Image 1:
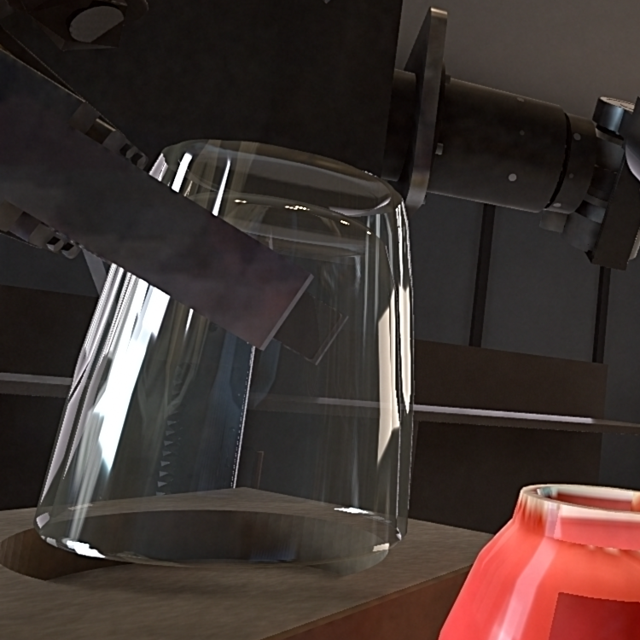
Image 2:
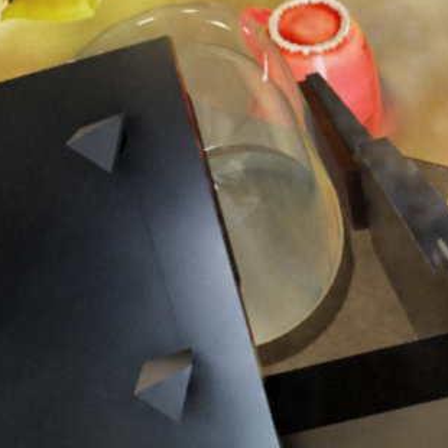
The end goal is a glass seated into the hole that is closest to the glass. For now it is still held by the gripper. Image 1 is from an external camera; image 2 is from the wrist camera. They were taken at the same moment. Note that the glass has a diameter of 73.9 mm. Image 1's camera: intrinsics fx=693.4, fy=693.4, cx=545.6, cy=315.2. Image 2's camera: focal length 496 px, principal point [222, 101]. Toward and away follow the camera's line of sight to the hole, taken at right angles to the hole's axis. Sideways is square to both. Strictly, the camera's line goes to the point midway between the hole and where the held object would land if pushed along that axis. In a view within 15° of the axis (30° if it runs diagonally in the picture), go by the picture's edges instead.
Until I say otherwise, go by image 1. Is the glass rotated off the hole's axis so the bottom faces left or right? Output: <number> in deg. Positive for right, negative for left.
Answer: 0
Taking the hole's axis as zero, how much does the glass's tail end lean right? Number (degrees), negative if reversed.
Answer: 0
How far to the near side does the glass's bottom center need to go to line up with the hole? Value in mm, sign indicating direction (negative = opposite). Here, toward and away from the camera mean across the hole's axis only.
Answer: 0.5
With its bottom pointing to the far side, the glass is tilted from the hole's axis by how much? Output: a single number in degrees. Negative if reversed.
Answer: -1
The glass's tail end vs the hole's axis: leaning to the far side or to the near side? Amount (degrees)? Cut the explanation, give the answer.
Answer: 1 degree to the far side
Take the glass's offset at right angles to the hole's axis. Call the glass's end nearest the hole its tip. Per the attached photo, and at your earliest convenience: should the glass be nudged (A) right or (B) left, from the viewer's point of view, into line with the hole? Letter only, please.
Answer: B
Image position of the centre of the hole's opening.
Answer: [212, 542]
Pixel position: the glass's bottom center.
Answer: [237, 527]
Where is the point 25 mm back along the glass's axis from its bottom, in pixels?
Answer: [254, 414]
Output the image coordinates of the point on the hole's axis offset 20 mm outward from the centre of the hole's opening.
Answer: [225, 449]
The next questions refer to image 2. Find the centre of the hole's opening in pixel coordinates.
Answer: [240, 246]
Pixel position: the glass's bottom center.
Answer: [232, 231]
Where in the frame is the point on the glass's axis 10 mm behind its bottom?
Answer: [225, 219]
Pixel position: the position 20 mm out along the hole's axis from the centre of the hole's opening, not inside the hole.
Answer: [229, 220]
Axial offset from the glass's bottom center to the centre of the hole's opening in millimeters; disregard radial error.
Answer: 3.0 mm
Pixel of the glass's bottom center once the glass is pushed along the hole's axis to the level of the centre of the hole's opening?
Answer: [233, 235]
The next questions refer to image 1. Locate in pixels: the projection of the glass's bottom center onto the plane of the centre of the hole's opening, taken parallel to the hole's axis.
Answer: [235, 541]
